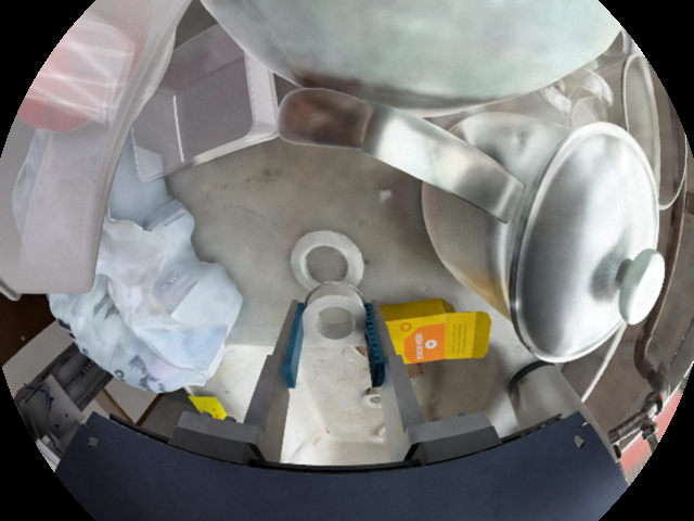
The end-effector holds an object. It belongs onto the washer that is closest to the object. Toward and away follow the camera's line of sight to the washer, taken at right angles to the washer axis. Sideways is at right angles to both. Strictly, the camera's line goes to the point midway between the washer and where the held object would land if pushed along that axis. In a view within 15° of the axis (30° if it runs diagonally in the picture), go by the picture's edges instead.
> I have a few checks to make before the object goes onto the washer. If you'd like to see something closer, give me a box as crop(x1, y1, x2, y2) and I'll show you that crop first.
crop(280, 210, 440, 370)
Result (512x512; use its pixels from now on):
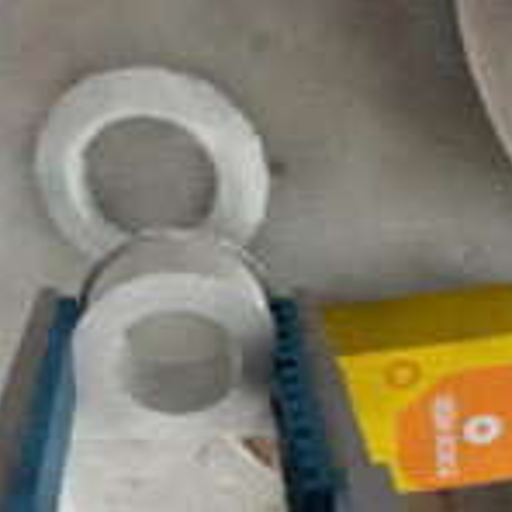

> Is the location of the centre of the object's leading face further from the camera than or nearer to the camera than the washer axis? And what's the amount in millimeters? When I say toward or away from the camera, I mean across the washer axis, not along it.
7.1 mm further

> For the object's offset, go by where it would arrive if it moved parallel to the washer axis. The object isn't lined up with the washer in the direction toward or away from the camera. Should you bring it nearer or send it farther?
Nearer

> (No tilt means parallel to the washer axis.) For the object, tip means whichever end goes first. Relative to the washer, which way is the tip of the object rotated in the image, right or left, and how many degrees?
Left, 9 degrees
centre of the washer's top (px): [147, 178]
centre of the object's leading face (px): [176, 315]
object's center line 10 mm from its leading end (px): [176, 346]
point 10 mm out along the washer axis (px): [137, 198]
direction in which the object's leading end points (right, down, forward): [-0.03, -0.38, 0.92]
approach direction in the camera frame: [0.14, -0.39, 0.91]
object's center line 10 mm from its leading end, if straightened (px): [166, 347]
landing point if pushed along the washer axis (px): [203, 232]
